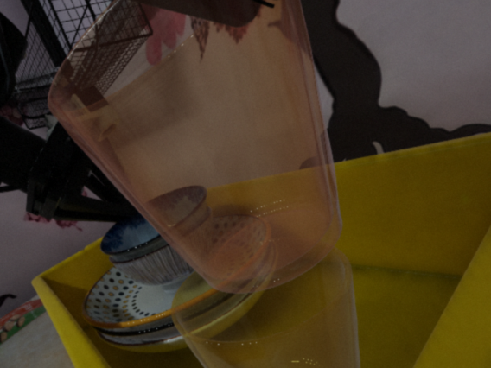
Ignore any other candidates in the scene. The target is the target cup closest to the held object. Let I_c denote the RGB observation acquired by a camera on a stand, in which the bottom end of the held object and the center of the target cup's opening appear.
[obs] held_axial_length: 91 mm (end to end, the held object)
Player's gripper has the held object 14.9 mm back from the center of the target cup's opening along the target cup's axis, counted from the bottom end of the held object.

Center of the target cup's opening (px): (249, 279)
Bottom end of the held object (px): (265, 246)
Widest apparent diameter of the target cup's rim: 175 px
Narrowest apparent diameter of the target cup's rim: 92 px
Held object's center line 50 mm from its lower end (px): (211, 146)
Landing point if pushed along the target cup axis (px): (274, 273)
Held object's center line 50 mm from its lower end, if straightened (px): (227, 137)

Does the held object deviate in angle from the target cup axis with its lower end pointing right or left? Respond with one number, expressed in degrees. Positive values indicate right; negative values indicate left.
7.8

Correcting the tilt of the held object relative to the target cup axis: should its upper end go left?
No

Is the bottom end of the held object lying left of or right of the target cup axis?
Right

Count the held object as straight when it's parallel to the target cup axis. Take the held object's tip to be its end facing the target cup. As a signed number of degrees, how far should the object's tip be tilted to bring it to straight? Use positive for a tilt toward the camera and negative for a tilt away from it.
+4.4°

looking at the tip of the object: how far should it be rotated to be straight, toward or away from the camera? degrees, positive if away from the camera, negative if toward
-4.4°

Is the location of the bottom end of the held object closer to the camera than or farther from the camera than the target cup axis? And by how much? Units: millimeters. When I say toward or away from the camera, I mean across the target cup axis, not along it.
Closer, 1 mm
